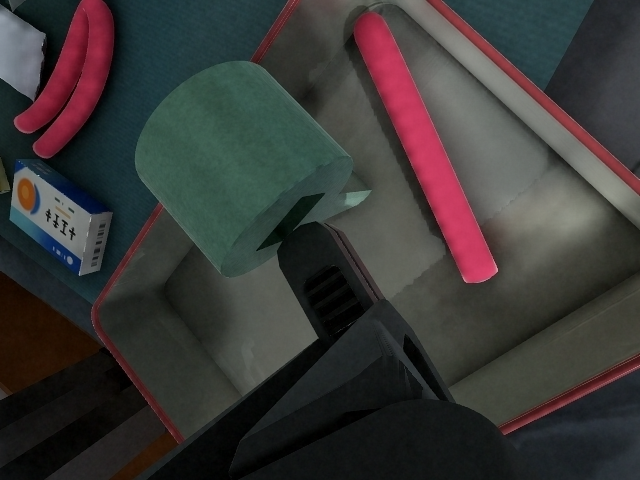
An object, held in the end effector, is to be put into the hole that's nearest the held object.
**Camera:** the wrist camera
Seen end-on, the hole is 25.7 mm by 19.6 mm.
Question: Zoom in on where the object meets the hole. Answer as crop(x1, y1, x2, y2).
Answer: crop(230, 110, 450, 330)
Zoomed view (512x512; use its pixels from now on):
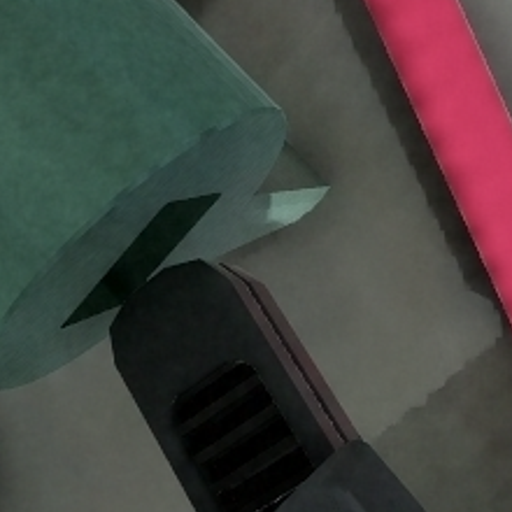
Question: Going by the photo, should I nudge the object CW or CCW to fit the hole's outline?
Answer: Nudge it 8° CCW.
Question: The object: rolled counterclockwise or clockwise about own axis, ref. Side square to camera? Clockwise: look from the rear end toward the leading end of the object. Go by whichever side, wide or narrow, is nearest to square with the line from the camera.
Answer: counterclockwise
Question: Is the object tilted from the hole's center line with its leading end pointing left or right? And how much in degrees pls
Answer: right, 11°
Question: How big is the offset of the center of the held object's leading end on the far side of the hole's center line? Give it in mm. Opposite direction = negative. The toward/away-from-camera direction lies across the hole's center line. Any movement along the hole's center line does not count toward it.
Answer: 0.3
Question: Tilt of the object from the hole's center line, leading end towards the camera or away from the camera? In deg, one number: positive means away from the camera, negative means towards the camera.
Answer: 7
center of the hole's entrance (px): (143, 258)
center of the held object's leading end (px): (168, 284)
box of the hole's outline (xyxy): [57, 191, 225, 330]
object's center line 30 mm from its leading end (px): (275, 465)
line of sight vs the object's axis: 72°
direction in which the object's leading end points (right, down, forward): [-0.50, -0.83, 0.27]
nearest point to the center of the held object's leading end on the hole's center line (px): (167, 284)
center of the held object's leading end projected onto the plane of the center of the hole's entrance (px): (144, 258)
